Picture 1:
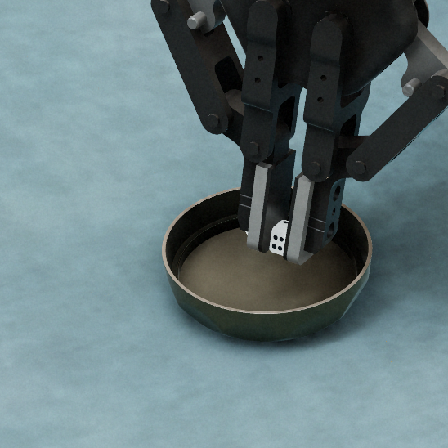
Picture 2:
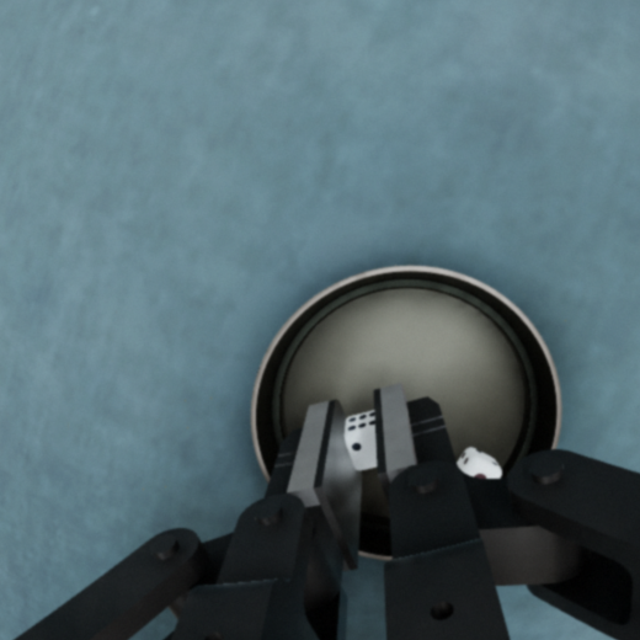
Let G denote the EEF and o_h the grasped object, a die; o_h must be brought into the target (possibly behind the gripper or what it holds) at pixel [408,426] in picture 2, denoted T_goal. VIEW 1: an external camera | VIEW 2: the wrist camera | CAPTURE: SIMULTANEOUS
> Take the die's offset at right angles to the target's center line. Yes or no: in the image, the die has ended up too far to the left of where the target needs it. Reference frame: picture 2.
Yes
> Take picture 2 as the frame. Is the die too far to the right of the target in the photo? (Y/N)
N
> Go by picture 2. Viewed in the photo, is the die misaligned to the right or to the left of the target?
Left
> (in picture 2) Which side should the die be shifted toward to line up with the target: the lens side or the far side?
the far side
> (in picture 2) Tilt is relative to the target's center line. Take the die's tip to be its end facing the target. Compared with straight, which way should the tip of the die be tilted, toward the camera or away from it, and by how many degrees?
Away from the camera, 13.8°
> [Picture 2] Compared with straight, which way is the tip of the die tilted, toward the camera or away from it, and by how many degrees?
Toward the camera, 13.8°
